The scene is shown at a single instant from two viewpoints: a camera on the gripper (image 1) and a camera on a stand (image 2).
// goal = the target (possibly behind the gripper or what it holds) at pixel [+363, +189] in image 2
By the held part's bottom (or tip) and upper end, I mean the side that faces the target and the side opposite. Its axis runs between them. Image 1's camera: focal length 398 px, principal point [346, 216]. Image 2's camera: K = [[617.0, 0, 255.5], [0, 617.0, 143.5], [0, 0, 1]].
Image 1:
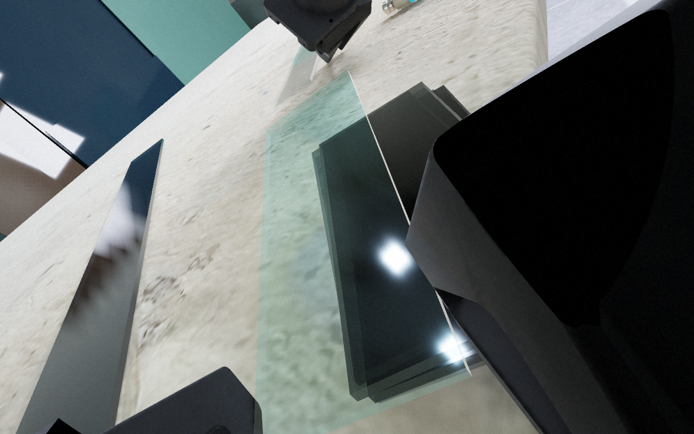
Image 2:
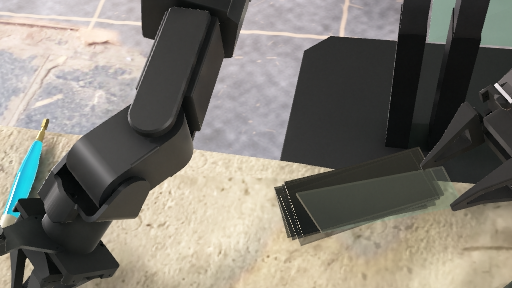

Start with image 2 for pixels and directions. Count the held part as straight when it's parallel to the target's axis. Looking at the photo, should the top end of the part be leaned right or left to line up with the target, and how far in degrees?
Left, 6°

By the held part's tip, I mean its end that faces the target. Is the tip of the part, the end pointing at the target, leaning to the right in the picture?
No

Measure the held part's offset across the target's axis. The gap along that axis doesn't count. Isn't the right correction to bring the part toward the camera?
No

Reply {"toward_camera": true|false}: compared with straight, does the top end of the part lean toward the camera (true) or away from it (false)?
{"toward_camera": false}

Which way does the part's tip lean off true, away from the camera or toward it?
Toward

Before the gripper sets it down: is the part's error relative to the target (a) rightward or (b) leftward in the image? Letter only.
a

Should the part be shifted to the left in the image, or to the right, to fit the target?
It should be shifted to the left.

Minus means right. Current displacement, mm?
-16.7 mm

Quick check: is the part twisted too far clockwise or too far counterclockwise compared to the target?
clockwise

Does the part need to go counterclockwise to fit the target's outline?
Yes

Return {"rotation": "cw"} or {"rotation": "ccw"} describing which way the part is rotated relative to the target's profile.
{"rotation": "cw"}
